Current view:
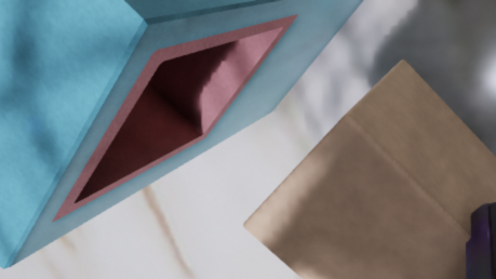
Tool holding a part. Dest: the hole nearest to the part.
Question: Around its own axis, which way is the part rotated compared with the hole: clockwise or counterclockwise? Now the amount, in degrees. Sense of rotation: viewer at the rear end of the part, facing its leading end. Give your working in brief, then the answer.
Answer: Across its leading end, its midline runs from (283, 183) to (379, 80)
Matched to the hole, that would run from (282, 184) to (380, 79)
So it's rolled about 2° counterclockwise
=> counterclockwise, 2 degrees

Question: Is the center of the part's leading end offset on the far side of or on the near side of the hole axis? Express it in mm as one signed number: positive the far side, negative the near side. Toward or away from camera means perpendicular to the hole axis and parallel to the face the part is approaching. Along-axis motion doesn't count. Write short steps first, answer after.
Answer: Leading end at (327, 136), hole at (187, 107)
Gap along the axis ≈ 27.5 mm
Pushed straight in, it lands at (246, 55)
Its miss has a component of 4.7 px to the far side
Scale that way ≈ 1.11 px/mm
Offset = 4.7 / 1.11 = 4.2 mm
=> +4.2

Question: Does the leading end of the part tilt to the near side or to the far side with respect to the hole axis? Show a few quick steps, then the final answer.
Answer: If it were straight, the part would be seen about 87° from end-on
It's seen about 89° from end-on
Its rear end leans 89 - 87 = 2° to the far side, so its leading end points to the near side
=> near side

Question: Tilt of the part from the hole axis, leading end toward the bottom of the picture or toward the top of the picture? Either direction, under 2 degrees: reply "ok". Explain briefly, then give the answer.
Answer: Leading end at (327, 136)
30 mm back along its center line: (409, 215)
If it were straight, that would be at (408, 217)
The difference has a component of 1.7 px toward the top of the picture
At about 3.71 px/mm, that's 1.7 / 3.71 = 0.5 mm
Its rear end leans asin(0.5 / 30) = 1° that way, so its leading end points toward the bottom of the picture
=> ok

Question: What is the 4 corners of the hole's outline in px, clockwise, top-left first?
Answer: (161, 61), (284, 26), (203, 134), (73, 204)

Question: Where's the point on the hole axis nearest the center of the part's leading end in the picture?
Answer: (274, 189)
